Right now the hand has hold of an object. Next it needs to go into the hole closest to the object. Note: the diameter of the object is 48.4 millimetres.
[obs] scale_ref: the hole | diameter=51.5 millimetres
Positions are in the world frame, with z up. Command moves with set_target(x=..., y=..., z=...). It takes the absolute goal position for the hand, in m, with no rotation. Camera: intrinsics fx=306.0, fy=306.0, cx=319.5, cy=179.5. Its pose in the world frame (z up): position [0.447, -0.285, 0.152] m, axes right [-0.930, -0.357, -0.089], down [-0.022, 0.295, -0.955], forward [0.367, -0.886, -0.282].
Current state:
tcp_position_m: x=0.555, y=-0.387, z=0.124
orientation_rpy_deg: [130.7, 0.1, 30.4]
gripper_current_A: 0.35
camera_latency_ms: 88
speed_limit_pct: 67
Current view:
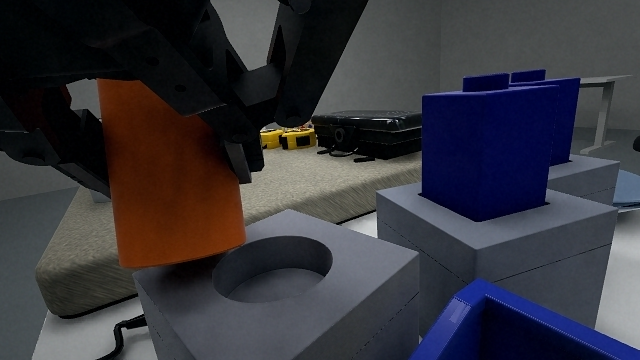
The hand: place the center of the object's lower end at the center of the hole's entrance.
set_target(x=0.525, y=-0.404, z=0.113)
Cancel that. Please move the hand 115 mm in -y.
set_target(x=0.555, y=-0.502, z=0.124)
